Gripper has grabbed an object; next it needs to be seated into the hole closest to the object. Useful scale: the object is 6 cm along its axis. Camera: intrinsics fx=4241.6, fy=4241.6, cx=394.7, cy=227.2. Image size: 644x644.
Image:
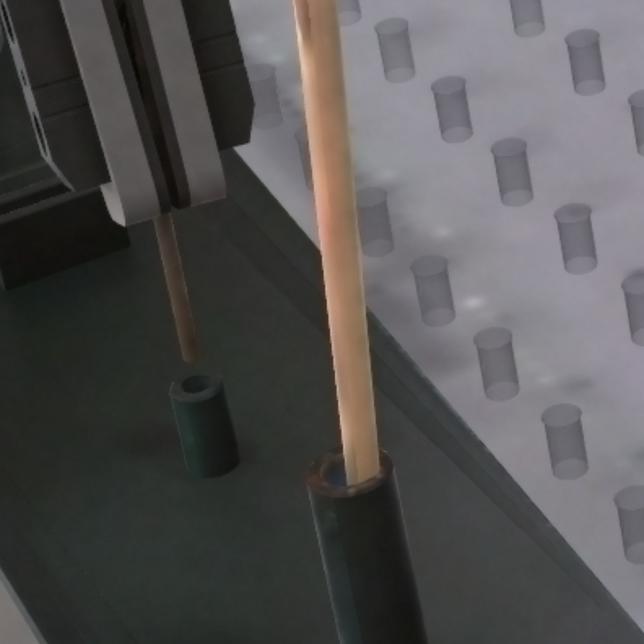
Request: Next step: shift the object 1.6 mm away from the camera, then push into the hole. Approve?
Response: Yes. It's already straight, so go ahead.
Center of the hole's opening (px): [196, 384]
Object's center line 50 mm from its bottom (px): [128, 59]
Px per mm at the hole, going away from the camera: 3.8
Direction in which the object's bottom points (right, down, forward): [0.15, 0.84, 0.53]
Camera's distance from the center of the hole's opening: 61.4 cm
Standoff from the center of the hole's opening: 5.5 mm
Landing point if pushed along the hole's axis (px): [198, 389]
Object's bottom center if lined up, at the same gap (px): [189, 352]
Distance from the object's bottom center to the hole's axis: 1.6 mm
